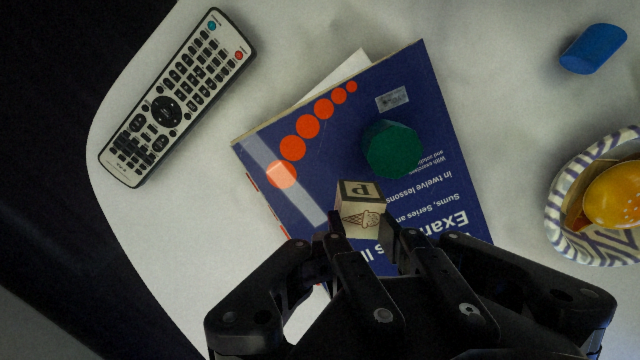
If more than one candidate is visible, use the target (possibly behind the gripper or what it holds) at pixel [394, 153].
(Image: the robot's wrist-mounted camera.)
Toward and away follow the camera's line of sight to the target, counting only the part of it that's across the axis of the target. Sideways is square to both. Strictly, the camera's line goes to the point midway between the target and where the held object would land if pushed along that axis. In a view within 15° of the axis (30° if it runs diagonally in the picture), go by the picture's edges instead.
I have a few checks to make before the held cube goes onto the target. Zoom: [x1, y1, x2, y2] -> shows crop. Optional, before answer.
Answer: [300, 50, 510, 260]
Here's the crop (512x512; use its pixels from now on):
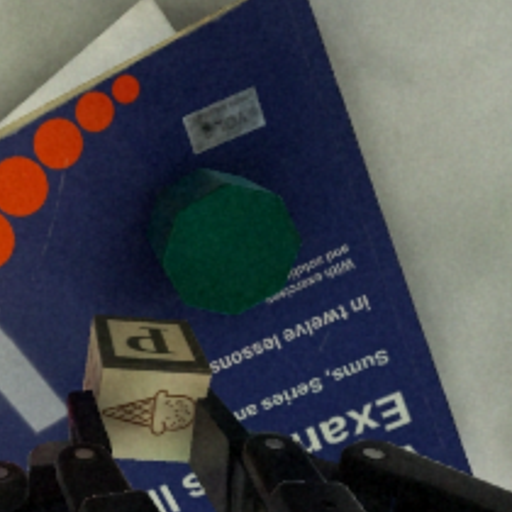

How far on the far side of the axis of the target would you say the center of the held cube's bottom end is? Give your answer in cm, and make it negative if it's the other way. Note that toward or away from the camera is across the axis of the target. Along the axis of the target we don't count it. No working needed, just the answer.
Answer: 1.77

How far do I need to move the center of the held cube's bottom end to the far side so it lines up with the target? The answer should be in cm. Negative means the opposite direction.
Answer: -1.77

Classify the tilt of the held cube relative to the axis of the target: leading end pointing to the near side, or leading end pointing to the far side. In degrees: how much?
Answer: near side, 8 deg

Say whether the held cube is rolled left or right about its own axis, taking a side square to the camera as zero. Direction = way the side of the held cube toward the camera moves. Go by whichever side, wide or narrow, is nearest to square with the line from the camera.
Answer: right

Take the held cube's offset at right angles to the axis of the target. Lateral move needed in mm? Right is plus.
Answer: 39.9 mm

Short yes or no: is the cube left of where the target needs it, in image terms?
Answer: Yes

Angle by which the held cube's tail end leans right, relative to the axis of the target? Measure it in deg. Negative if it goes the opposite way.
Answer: 1

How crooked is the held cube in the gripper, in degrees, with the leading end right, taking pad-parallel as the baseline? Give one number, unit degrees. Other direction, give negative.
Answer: 2
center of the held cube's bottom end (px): [132, 360]
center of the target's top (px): [231, 253]
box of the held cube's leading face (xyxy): [81, 313, 188, 404]
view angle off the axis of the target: 20 deg
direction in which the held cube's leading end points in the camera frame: [-0.02, -0.45, 0.89]
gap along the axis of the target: 0.33 cm
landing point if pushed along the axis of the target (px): [132, 356]
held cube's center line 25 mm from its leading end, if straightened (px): [140, 398]
